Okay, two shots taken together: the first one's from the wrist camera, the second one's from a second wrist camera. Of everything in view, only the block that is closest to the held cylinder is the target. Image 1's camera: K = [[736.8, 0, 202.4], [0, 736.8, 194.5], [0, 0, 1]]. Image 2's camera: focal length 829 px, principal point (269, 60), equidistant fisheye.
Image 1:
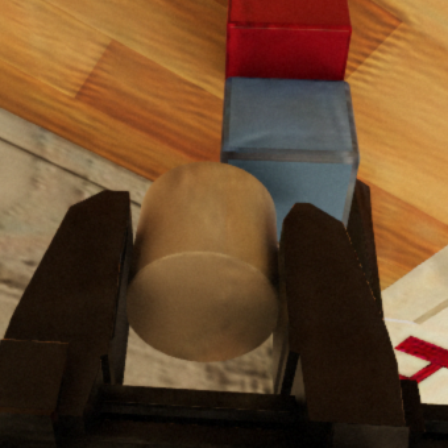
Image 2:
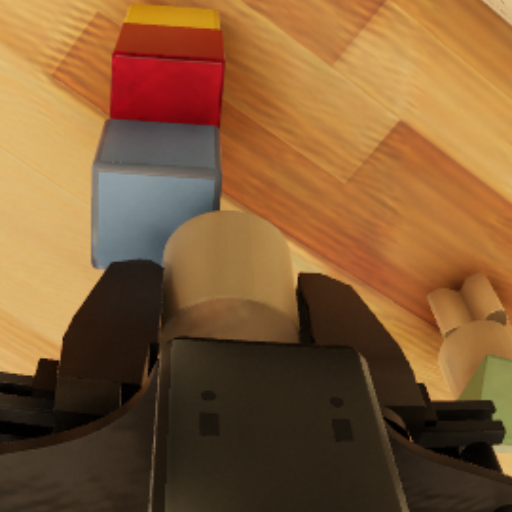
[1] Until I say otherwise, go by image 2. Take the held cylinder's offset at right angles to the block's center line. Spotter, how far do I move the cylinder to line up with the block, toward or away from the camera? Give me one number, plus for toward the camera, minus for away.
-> +4.4 mm

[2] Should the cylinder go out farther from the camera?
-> No

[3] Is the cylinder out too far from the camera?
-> Yes

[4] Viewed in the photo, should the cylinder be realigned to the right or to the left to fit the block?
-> Left

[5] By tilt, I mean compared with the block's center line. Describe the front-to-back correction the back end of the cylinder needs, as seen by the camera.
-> Leaning toward the camera

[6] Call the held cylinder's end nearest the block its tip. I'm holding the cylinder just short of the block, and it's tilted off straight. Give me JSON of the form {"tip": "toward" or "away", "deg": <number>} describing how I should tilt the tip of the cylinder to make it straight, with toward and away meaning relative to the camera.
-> {"tip": "away", "deg": 8}
